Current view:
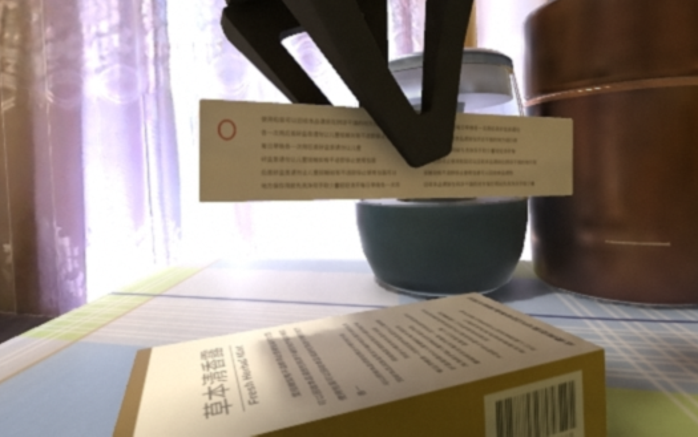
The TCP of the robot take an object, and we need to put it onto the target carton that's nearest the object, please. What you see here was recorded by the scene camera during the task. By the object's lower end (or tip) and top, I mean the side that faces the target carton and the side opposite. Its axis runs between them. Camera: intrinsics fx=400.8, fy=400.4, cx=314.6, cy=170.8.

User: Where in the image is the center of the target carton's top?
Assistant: (357, 348)

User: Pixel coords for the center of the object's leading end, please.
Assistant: (387, 195)

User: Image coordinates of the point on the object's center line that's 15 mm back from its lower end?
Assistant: (387, 152)

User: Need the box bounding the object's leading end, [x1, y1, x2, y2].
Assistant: [197, 190, 573, 202]

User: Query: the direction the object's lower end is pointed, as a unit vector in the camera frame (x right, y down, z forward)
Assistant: [0.00, 1.00, 0.00]

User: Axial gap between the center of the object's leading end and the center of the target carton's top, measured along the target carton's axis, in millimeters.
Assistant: 49.8 mm

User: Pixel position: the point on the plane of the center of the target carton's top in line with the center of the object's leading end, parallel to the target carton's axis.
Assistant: (393, 337)

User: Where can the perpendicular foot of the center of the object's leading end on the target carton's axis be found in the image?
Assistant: (350, 198)

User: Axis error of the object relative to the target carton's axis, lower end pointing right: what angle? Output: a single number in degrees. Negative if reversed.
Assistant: -3

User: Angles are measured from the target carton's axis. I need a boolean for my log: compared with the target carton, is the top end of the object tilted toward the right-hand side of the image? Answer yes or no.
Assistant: yes

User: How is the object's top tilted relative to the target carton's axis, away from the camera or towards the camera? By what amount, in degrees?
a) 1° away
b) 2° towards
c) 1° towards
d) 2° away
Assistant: d

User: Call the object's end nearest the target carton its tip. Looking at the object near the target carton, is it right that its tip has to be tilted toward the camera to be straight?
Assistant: No

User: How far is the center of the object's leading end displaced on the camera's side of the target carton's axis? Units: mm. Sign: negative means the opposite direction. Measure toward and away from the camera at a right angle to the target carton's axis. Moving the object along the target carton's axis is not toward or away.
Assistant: -8.8

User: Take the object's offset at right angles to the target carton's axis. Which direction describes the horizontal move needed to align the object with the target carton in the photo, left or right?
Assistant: Left

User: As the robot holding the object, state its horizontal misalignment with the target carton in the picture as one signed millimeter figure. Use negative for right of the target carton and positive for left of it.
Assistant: -12.3 mm
